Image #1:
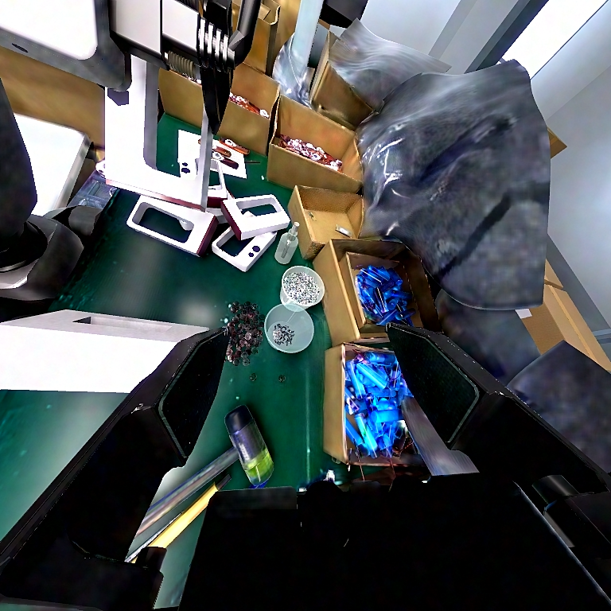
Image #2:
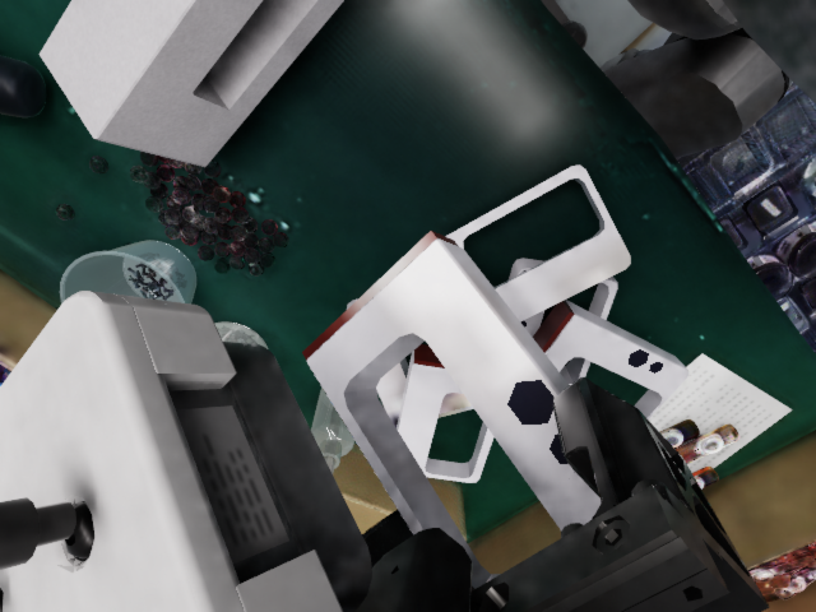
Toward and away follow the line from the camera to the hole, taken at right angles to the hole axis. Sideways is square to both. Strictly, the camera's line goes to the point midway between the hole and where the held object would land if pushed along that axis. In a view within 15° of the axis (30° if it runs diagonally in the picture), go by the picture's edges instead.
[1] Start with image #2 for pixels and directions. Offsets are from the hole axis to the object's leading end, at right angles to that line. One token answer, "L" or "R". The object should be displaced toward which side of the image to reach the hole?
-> R
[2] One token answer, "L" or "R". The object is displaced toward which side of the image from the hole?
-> L
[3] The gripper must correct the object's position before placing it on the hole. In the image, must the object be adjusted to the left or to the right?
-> To the right
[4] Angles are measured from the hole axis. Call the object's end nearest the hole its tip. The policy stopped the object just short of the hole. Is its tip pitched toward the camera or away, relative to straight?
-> Its tip is pitched away from the camera.
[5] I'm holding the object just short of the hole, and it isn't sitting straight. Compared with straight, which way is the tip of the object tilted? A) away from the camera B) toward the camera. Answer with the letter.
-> A
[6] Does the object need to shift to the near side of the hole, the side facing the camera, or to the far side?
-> far
